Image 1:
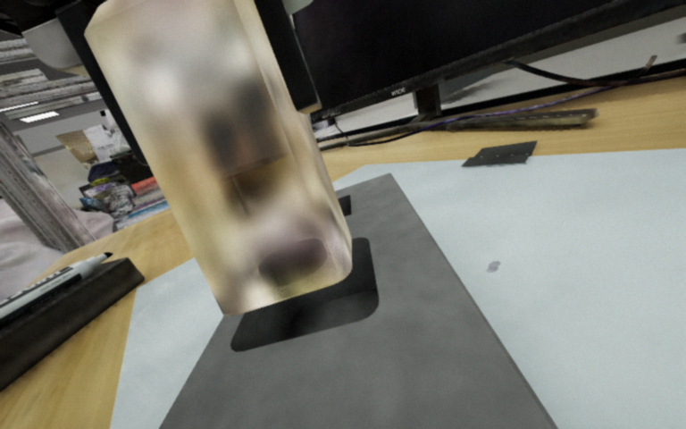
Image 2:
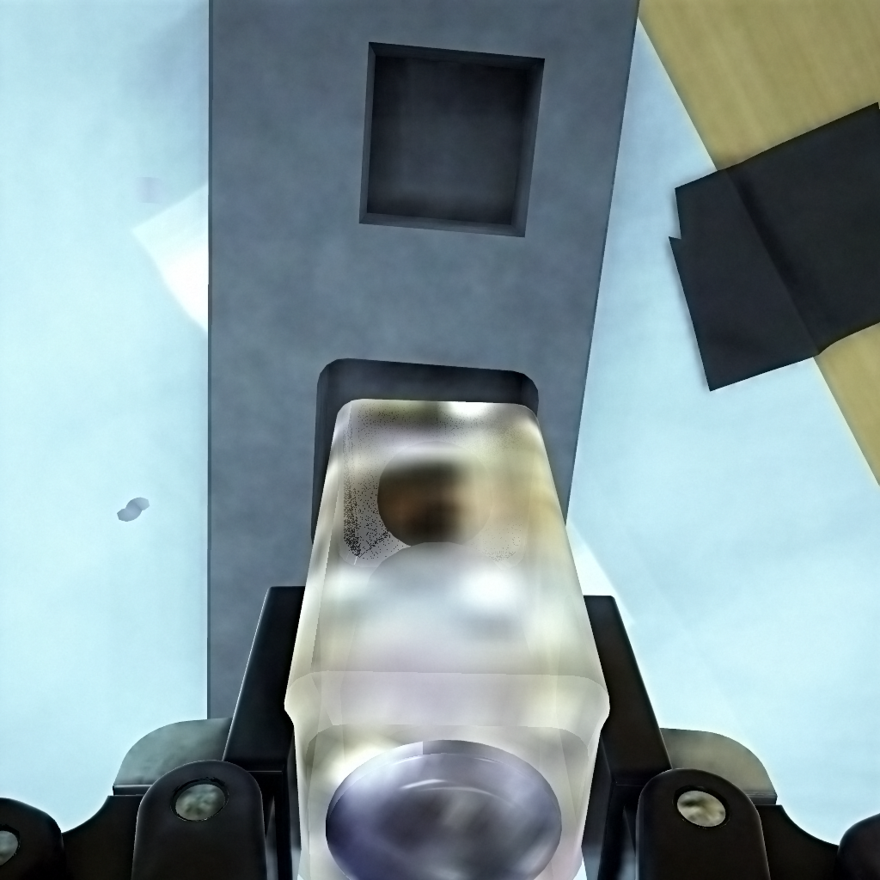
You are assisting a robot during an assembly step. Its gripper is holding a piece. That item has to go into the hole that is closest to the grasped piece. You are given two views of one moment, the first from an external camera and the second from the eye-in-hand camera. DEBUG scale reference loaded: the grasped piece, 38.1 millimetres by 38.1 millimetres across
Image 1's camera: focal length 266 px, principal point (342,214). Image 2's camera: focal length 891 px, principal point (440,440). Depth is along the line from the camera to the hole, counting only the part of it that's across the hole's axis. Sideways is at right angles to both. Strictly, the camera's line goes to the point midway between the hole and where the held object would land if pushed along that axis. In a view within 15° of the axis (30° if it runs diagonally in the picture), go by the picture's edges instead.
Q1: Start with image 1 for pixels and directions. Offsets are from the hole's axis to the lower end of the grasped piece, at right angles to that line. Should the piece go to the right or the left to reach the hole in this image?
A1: The right

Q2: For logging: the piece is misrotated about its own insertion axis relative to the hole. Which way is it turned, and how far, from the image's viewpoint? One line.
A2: counterclockwise 3 degrees

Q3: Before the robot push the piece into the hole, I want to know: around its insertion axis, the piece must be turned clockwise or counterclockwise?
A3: Clockwise

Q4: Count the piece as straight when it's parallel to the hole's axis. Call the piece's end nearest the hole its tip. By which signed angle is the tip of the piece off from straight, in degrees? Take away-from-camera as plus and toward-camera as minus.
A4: -9°

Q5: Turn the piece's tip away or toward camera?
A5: away

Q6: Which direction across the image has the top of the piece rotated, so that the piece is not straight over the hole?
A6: Right

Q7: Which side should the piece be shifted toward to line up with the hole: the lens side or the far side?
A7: the lens side
